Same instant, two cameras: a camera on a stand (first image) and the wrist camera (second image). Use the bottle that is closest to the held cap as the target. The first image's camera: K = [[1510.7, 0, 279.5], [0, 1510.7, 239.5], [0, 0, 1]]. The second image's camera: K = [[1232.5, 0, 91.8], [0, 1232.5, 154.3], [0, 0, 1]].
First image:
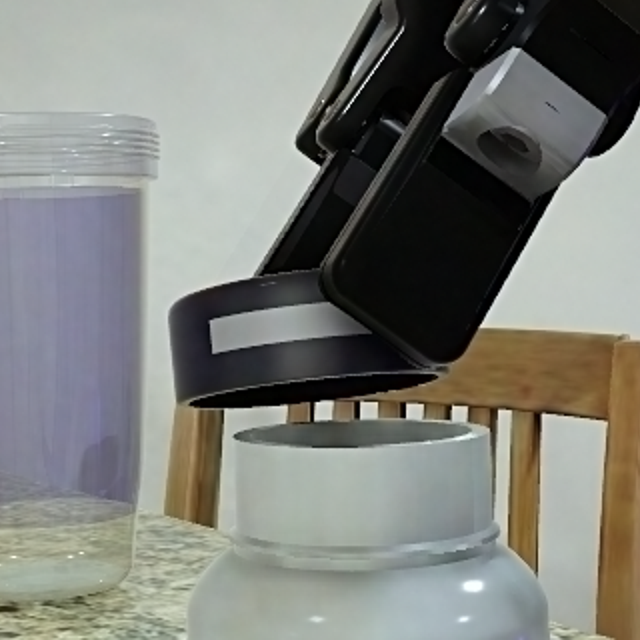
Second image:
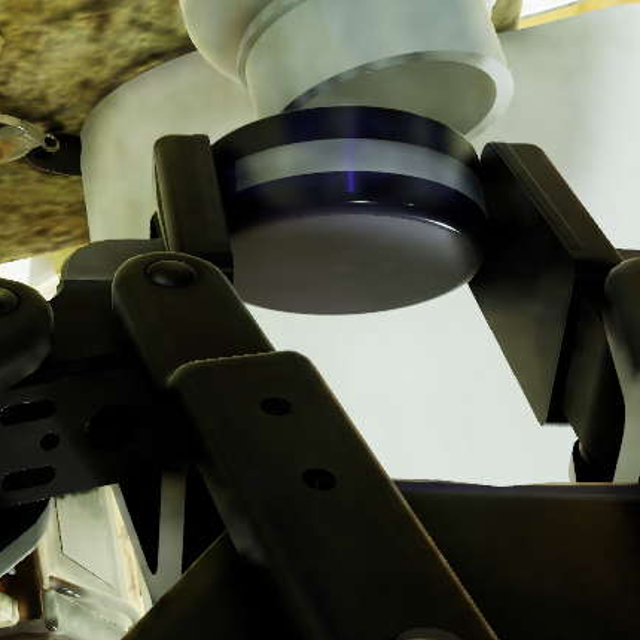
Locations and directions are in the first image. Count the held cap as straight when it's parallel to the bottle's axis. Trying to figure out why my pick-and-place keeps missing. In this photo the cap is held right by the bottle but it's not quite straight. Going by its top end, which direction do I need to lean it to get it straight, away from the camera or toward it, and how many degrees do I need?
Toward the camera, 10°

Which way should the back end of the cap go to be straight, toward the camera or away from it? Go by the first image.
Toward the camera, by 10°.

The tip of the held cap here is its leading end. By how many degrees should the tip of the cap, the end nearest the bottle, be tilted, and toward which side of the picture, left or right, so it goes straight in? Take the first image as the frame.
5° to the left

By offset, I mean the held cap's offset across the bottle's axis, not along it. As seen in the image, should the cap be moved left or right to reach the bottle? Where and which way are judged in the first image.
Right

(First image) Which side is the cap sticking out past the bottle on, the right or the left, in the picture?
left

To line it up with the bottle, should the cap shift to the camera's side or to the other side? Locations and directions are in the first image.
the camera's side
